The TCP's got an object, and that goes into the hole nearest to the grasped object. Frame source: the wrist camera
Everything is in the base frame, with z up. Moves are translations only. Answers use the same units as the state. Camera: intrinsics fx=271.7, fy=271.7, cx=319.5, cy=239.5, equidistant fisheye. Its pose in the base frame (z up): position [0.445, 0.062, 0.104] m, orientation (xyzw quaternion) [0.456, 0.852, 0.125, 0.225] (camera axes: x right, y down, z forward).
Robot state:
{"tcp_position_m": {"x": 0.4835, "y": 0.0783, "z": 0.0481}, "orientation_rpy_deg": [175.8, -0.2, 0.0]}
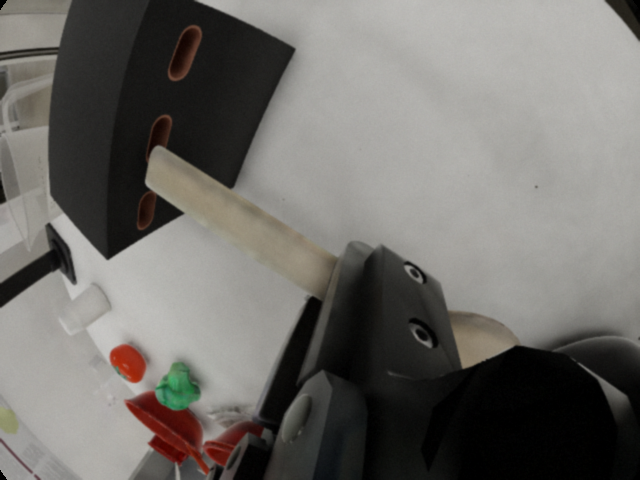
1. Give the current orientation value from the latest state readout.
[175.8, -0.2, 0.0]
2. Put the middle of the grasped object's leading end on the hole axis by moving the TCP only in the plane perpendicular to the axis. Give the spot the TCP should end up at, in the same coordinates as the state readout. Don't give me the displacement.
{"x": 0.4809, "y": 0.0782, "z": 0.0390}
